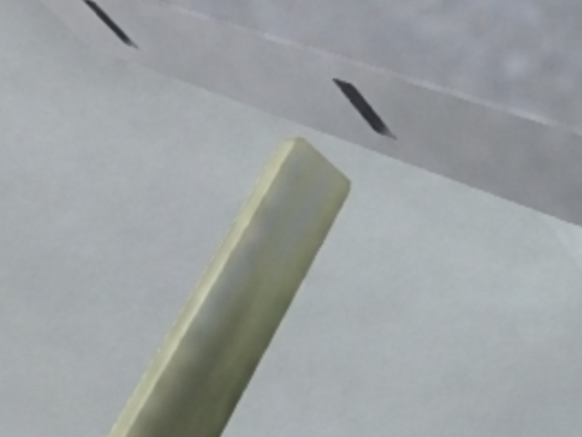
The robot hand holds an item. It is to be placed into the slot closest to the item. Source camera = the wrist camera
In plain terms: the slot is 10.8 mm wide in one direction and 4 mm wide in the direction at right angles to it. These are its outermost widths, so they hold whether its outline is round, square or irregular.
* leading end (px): [319, 160]
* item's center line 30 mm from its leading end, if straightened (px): [153, 384]
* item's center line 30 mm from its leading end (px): [185, 399]
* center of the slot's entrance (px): [364, 109]
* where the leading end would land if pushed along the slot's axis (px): [369, 91]
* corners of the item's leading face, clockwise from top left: [281, 134], [299, 133], [355, 185], [337, 185]
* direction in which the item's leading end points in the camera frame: [0.43, -0.83, 0.36]
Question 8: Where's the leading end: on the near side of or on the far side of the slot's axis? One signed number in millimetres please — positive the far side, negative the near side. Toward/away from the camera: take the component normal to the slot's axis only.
-6.6
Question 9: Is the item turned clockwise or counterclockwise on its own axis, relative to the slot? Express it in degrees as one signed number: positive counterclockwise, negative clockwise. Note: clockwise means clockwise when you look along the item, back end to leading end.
11
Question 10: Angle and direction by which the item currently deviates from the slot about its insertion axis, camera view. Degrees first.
11° counterclockwise
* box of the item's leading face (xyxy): [281, 133, 355, 185]
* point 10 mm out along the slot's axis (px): [314, 176]
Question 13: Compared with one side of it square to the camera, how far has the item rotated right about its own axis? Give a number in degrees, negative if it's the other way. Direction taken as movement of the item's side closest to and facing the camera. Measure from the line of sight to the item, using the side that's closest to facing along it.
33
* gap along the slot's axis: 9.8 mm
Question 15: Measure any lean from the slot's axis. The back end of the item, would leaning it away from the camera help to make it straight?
Yes
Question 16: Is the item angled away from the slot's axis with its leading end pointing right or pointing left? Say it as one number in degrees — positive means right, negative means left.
-7
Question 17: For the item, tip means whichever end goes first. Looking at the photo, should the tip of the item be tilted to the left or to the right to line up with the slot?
To the right.
